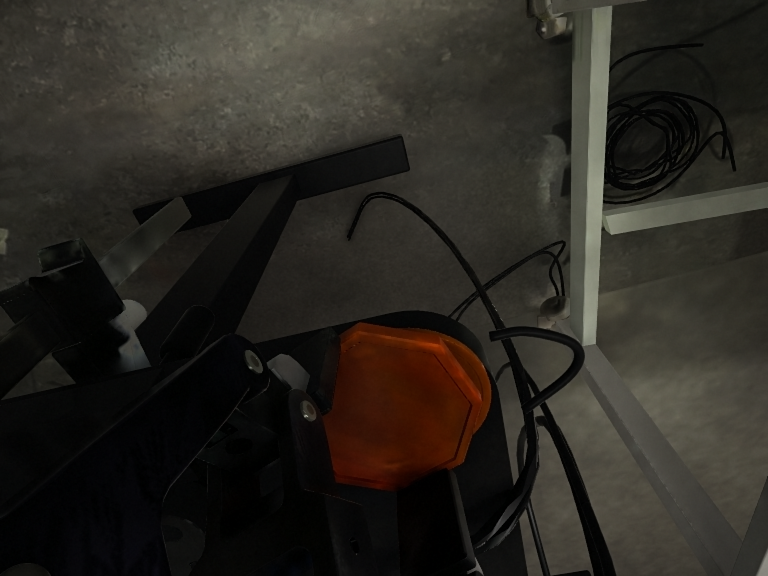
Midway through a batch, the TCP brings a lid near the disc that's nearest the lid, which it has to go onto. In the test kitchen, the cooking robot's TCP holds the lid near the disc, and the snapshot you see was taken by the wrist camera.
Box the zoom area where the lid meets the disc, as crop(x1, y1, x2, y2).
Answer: crop(140, 190, 510, 560)
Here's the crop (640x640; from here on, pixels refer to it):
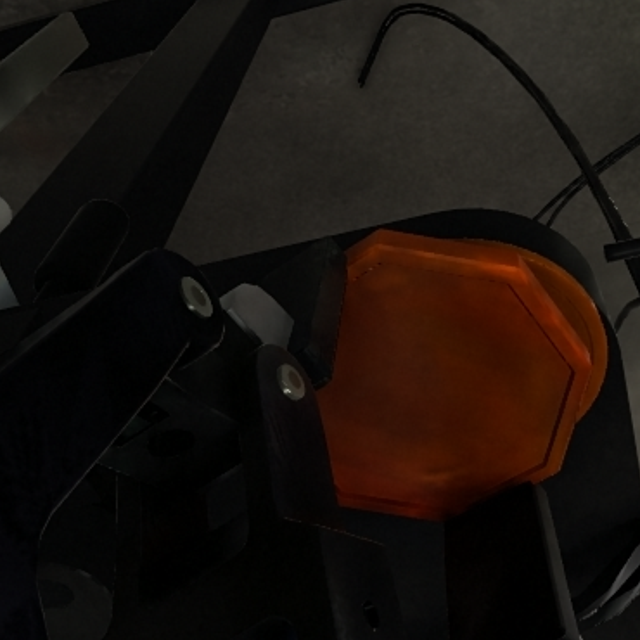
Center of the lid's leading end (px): [419, 374]
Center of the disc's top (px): [455, 371]
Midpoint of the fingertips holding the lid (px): [403, 380]
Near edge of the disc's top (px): [450, 247]
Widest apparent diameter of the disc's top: 306 px
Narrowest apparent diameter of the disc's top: 220 px
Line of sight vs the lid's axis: 38°
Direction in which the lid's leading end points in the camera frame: [0.03, -0.39, 0.92]
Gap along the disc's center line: 8.4 mm
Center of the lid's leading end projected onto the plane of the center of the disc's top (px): [419, 345]

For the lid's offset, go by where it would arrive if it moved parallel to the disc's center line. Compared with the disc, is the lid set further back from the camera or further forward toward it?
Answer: Further forward

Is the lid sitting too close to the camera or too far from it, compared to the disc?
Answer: Too close

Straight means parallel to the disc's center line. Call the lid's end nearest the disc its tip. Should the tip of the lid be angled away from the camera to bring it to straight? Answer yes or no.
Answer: no

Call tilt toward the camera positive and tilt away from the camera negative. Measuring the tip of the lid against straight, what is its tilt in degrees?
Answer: -7°

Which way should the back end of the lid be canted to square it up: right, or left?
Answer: It should be canted right.

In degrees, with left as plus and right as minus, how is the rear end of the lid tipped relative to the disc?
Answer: +3°
